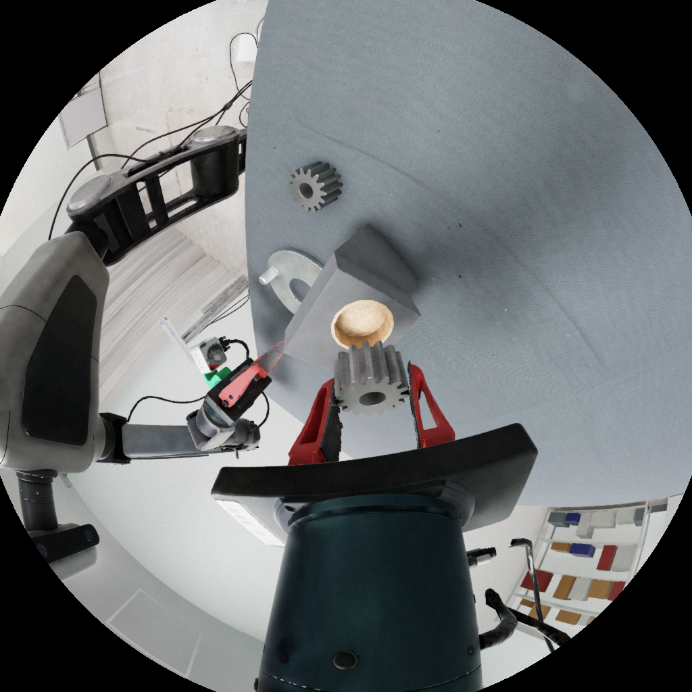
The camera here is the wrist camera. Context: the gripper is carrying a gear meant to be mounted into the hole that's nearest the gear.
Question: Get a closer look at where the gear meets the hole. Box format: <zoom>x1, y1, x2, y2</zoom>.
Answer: <zoom>290, 250, 470, 430</zoom>
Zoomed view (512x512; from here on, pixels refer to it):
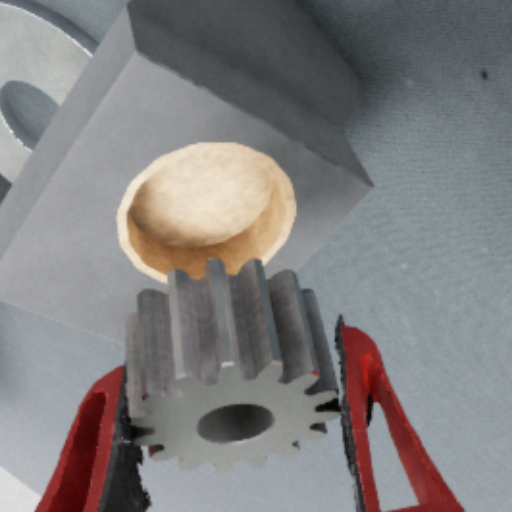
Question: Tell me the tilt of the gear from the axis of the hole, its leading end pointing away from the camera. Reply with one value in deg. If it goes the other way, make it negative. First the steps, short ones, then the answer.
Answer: If it were straight, the gear would be seen about 47° from end-on
It's seen about 52° from end-on
Its tail end leans 52 - 47 = 5° further from the camera, so its leading end points nearer to the camera
Answer: -5
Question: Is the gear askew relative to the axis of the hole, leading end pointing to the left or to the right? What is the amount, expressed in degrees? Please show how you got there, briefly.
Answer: Leading end at (221, 323)
20 mm back along its center line: (232, 401)
If it were straight, that would be at (239, 394)
The difference has a component of 8.4 px to the left
At about 5.02 px/mm, that's 8.4 / 5.02 = 1.7 mm
Its tail end leans asin(1.7 / 20) = 5° that way, so its leading end points to the right
Answer: 5° right
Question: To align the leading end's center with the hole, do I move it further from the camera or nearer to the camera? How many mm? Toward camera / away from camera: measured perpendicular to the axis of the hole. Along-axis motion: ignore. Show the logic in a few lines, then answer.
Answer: Leading end at (221, 323), hole at (207, 220)
Gap along the axis ≈ 45.3 mm
Pushed straight in, it lands at (191, 200)
Its miss has a component of 23.0 px nearer to the camera
Scale that way ≈ 2.96 px/mm
Offset = 23.0 / 2.96 = 7.8 mm
Answer: 7.8 mm further
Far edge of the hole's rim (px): (222, 277)
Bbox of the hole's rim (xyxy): [126, 151, 286, 281]
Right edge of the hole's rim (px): (286, 199)
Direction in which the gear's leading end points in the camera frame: [-0.05, -0.74, 0.67]
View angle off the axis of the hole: 39°
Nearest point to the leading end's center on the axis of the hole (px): (240, 342)
